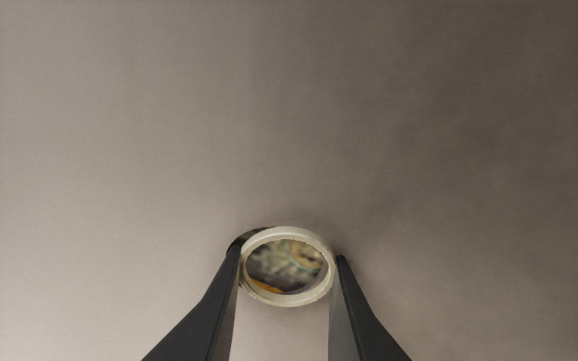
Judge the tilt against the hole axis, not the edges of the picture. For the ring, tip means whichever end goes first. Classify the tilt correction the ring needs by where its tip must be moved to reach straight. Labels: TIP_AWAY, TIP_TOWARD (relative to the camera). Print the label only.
TIP_TOWARD
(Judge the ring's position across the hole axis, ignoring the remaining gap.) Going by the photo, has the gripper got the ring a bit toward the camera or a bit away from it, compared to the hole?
A bit toward the camera, 2 mm.
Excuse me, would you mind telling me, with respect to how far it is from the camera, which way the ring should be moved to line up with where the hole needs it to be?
Farther from the camera
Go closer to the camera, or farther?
Farther.
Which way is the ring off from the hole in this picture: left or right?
right
